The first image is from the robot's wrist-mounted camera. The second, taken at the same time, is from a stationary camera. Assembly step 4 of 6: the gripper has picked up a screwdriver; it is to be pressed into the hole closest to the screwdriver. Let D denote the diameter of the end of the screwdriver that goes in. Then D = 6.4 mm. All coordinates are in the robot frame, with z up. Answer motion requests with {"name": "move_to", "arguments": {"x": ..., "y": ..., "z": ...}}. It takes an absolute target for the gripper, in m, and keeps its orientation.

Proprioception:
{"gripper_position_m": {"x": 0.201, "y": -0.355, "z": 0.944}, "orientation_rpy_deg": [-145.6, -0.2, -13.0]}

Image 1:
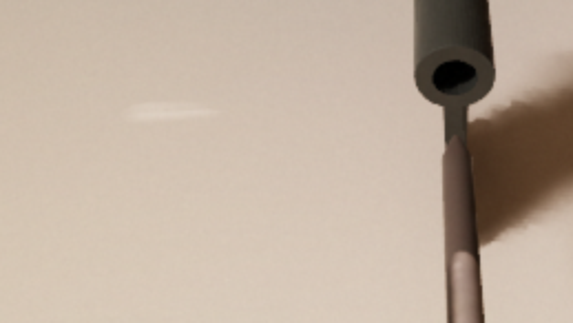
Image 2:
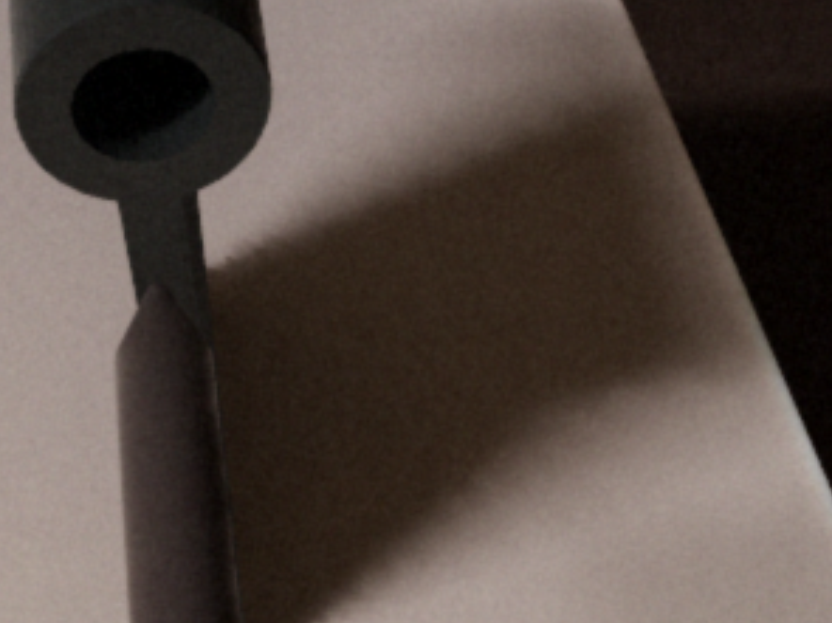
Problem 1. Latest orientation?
[-145.6, -0.2, -13.0]
